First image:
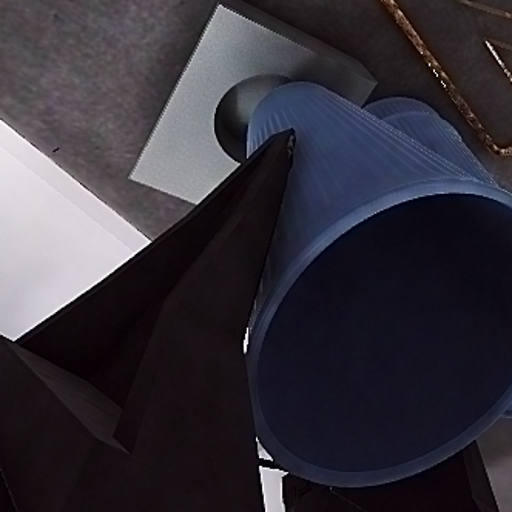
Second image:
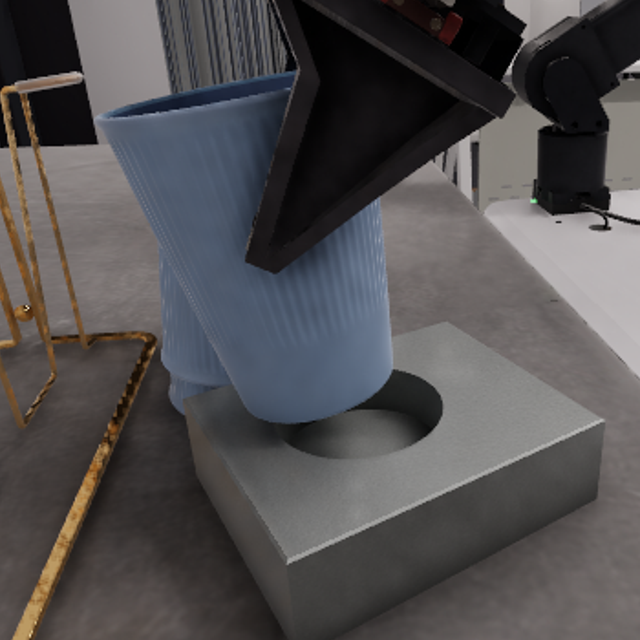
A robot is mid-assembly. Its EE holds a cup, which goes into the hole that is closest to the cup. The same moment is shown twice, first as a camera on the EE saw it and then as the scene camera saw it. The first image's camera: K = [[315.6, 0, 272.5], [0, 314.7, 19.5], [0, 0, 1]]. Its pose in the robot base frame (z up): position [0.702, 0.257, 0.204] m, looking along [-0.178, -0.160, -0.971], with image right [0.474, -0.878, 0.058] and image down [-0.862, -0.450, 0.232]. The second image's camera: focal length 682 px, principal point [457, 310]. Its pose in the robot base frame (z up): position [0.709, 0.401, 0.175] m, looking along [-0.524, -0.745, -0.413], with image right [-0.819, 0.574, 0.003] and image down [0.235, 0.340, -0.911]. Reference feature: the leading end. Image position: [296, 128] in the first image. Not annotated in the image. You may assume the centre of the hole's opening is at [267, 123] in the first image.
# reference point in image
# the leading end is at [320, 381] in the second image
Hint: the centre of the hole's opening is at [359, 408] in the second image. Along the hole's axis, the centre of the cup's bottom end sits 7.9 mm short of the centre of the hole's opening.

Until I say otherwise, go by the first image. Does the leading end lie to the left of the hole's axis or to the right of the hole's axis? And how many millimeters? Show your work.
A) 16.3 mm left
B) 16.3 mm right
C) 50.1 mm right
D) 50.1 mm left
Leading end at [296, 128], hole at [267, 123]
Gap along the axis ≈ 7.9 mm
Pushed straight in, it lands at [294, 120]
Its miss has a component of 27.5 px to the right
Scale that way ≈ 1.69 px/mm
Offset = 27.5 / 1.69 = 16.3 mm
Answer: B
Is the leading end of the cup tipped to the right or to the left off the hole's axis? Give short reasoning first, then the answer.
Leading end at [296, 128]
50 mm back along its center line: [330, 186]
If it were straight, that would be at [312, 196]
The difference has a component of 19.0 px to the right
At about 2.41 px/mm, that's 19.0 / 2.41 = 7.9 mm
Its rear end leans asin(7.9 / 50) = 9° that way, so its leading end points to the left
Answer: left
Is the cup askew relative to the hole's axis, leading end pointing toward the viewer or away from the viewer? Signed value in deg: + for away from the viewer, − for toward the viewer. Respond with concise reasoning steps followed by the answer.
Leading end at [296, 128]
50 mm back along its center line: [330, 186]
If it were straight, that would be at [312, 196]
The difference has a component of 6.1 px toward the viewer
At about 2.02 px/mm, that's 6.1 / 2.02 = 3.0 mm
Its rear end leans asin(3.0 / 50) = 3° that way, so its leading end points away from the viewer
Answer: 3
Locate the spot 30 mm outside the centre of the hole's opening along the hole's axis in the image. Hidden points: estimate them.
[270, 157]
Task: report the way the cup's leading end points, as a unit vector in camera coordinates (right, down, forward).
[-0.20, -0.15, 0.97]
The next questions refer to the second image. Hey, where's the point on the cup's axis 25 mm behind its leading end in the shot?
[303, 322]
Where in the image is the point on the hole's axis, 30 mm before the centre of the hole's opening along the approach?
[354, 336]
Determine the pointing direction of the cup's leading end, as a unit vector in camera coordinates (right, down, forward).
[0.17, 0.90, 0.41]
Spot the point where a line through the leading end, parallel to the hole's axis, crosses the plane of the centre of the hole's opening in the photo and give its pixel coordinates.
[321, 399]
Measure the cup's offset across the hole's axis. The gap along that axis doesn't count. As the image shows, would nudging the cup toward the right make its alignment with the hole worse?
No
